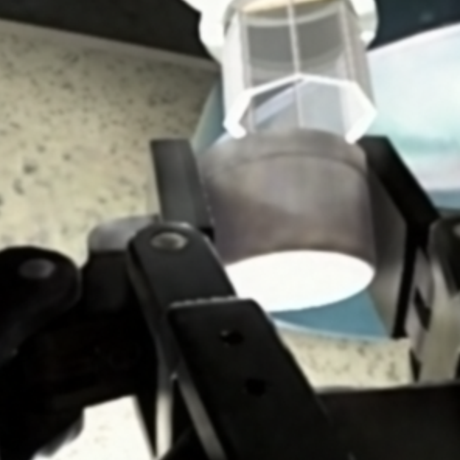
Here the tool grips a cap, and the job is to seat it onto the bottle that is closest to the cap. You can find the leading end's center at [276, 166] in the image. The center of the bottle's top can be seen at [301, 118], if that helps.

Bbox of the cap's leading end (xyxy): [187, 126, 365, 200]
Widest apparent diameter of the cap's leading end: 178 px
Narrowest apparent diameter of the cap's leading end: 72 px
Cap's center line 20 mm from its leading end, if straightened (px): [284, 268]
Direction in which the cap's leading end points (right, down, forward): [-0.02, -0.92, 0.38]
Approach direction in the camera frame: [0.02, -0.87, 0.48]
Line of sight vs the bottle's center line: 57°
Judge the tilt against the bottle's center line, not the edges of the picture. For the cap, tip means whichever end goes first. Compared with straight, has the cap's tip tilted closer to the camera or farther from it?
Closer to the camera.
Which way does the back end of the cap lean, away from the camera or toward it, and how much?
Away from the camera, 7 degrees.
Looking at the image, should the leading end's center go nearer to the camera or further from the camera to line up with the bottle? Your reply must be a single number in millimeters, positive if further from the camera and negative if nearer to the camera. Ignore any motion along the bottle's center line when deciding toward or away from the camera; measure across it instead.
-5.4
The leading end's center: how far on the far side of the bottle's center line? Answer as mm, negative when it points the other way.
5.4
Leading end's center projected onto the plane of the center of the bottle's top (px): [274, 137]
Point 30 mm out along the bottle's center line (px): [316, 275]
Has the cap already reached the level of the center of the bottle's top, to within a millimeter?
No
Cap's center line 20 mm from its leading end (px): [286, 273]
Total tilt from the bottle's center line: 7°
